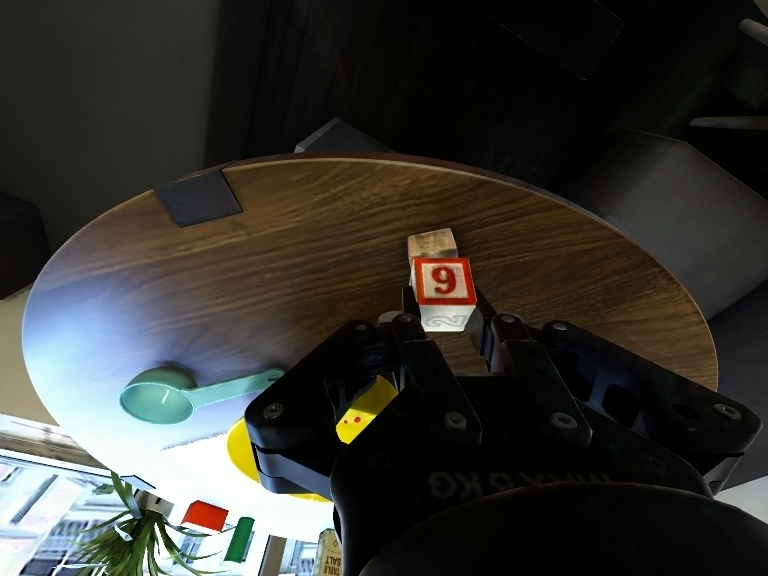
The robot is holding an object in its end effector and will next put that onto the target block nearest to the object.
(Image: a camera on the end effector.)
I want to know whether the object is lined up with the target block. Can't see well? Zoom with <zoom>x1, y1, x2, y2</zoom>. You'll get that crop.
<zoom>360, 190, 500, 330</zoom>
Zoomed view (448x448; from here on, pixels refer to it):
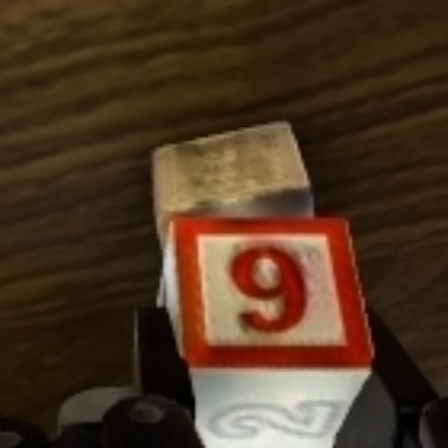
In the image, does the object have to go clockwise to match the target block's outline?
No.
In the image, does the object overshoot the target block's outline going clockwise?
Yes.
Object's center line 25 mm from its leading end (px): (258, 390)
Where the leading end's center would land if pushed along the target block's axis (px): (240, 247)
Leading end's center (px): (244, 267)
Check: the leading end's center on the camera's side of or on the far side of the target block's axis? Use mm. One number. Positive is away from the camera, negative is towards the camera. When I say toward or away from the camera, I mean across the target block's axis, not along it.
-4.2
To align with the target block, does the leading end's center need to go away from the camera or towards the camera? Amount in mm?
Away, 4.2 mm
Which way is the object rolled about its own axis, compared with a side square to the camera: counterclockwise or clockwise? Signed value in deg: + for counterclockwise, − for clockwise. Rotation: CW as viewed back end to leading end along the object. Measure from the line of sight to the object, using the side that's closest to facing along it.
-13
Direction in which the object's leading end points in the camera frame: [0.00, -0.84, 0.54]
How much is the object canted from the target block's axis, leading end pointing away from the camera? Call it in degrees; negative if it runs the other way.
-21
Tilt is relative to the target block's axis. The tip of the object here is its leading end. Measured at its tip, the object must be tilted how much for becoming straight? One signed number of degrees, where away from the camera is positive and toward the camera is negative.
+21°
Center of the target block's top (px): (242, 265)
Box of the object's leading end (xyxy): [154, 213, 347, 314]
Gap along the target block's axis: 7.0 mm
